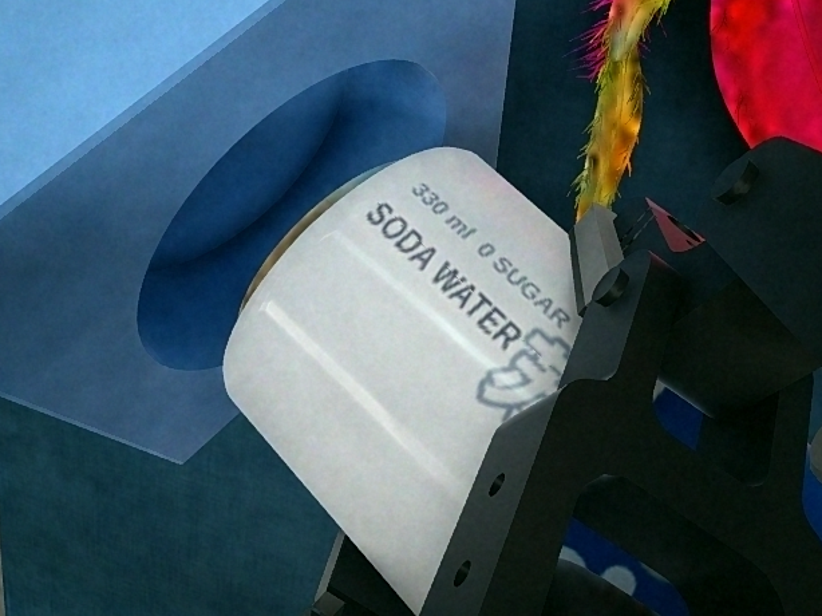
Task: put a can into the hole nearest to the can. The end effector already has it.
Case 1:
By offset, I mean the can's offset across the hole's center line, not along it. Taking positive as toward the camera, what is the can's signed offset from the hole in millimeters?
-11.0 mm
